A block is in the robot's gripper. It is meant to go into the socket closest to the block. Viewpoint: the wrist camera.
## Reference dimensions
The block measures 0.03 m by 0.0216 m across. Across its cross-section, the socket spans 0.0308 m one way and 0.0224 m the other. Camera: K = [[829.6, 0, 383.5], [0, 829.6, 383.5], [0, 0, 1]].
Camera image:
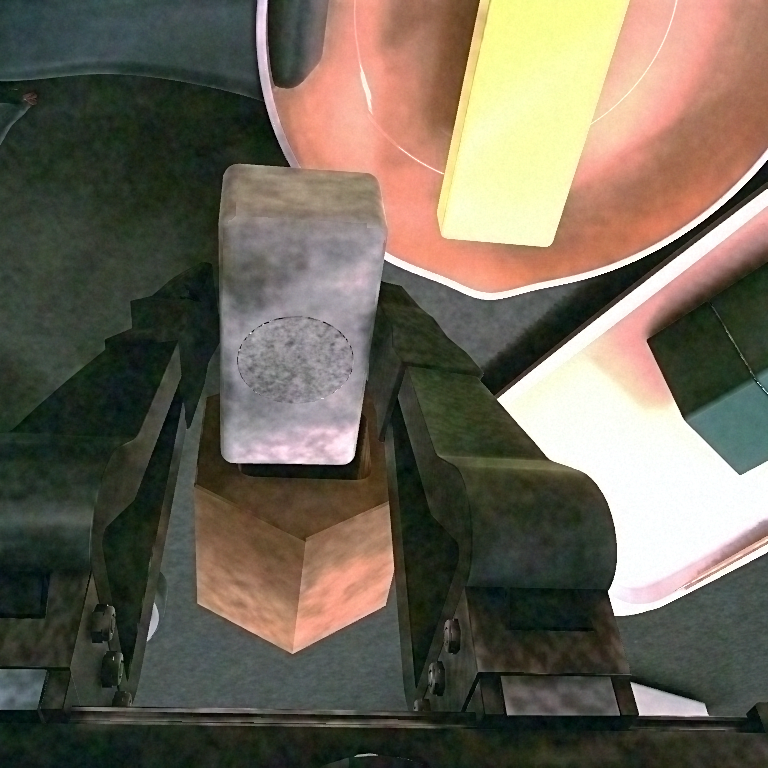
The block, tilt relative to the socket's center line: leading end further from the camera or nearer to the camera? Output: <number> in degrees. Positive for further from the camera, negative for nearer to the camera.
0
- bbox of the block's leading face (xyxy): [221, 402, 352, 469]

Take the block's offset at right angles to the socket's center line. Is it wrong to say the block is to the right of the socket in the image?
Yes

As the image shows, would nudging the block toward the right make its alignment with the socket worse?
No
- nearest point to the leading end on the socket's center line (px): [306, 430]
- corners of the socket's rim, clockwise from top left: [242, 406], [366, 412], [372, 480], [237, 476]
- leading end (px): [287, 434]
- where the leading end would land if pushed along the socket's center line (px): [286, 446]
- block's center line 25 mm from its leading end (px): [293, 353]

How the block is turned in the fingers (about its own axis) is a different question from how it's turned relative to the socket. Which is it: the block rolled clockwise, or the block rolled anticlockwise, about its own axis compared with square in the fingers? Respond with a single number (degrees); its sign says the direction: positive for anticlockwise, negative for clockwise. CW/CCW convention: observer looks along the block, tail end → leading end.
+1
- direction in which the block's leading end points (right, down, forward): [-0.12, 0.73, 0.67]
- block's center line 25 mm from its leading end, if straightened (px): [294, 353]
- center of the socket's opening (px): [305, 442]

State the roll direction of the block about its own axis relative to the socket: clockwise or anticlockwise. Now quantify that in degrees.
1° anticlockwise
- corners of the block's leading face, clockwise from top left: [226, 402], [347, 405], [352, 469], [221, 467]

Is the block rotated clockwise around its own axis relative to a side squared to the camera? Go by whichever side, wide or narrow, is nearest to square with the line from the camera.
no

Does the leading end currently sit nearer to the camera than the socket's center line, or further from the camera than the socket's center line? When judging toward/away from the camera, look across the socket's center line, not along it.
nearer

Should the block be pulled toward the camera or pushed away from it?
pushed

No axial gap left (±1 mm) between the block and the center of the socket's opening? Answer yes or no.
no

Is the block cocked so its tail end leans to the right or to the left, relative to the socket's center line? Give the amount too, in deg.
1° left
